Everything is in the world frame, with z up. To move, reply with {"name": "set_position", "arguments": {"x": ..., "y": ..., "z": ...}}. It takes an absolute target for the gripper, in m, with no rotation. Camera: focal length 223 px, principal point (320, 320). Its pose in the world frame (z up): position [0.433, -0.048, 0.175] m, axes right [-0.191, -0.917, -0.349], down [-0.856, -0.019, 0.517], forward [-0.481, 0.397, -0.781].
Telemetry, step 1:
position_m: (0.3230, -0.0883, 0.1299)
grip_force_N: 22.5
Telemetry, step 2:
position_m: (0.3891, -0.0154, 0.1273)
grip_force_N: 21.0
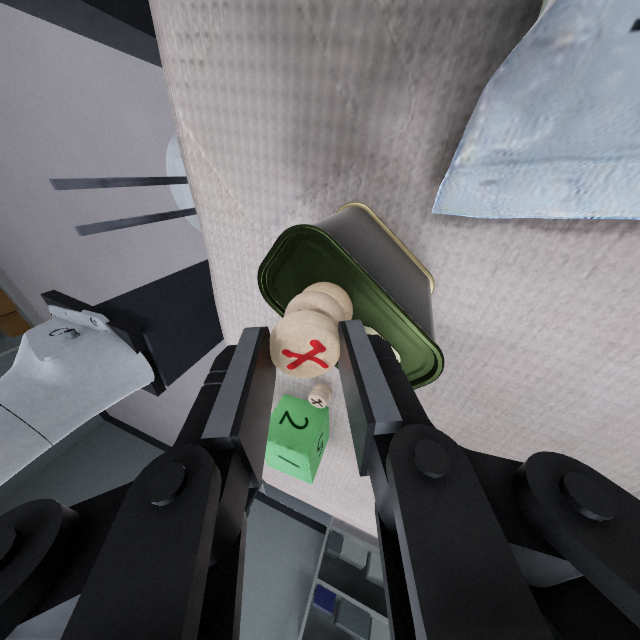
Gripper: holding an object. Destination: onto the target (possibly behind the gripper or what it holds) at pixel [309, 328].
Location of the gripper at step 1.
(0.3230, -0.0883, 0.1299)

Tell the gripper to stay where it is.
{"name": "set_position", "arguments": {"x": 0.3891, "y": -0.0154, "z": 0.1273}}
